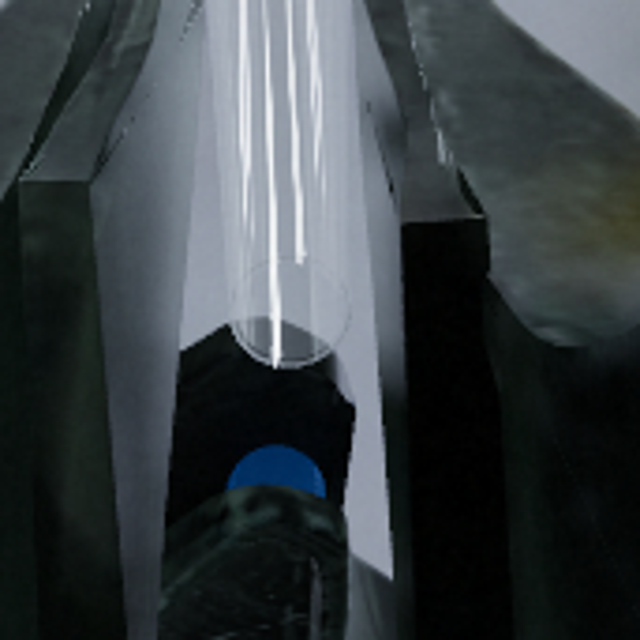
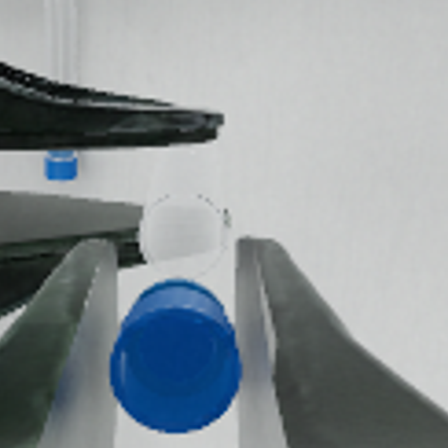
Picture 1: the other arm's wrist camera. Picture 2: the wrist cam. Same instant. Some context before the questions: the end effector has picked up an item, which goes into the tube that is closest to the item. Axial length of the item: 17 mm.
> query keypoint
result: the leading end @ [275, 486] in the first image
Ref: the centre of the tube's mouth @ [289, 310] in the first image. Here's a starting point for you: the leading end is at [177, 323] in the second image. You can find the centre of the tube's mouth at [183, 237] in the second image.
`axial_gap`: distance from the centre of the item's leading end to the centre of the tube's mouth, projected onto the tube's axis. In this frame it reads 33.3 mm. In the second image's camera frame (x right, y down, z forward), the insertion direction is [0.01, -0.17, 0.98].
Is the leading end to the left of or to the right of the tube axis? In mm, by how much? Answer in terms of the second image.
0 mm
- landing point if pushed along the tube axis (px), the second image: [181, 254]
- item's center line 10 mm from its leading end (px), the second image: [176, 350]
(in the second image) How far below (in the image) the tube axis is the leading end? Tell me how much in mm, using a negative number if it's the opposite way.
+2
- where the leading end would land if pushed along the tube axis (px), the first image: [265, 313]
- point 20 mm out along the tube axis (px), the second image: [181, 272]
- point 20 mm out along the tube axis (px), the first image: [294, 419]
